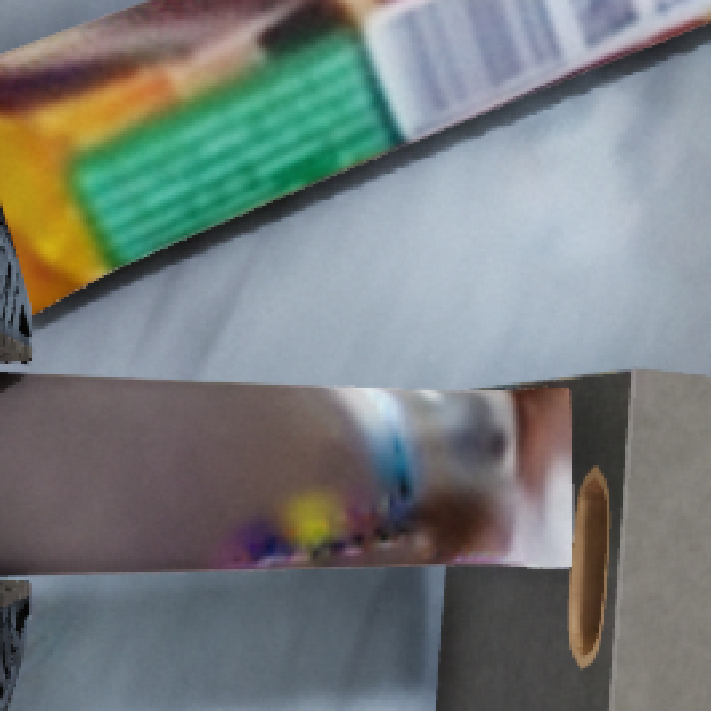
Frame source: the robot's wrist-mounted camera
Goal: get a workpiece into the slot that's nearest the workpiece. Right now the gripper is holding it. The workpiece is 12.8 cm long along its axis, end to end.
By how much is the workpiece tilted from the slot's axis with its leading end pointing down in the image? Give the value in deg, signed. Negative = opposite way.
-4

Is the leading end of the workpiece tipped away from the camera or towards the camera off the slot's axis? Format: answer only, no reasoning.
Away

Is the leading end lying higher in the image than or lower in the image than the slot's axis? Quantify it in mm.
11.0 mm higher

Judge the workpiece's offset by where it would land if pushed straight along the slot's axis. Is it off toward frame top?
Yes

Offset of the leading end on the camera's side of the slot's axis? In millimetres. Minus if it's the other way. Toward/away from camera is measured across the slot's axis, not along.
7.3

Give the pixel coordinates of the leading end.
[571, 477]

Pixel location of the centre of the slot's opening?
[588, 567]

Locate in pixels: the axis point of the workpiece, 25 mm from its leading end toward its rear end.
[397, 476]

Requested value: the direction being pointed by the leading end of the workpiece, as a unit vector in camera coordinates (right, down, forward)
[0.77, 0.01, 0.64]

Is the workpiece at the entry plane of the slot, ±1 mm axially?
No

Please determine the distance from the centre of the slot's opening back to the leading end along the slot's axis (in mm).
6.7

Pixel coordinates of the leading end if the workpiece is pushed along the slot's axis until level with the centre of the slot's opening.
[620, 481]
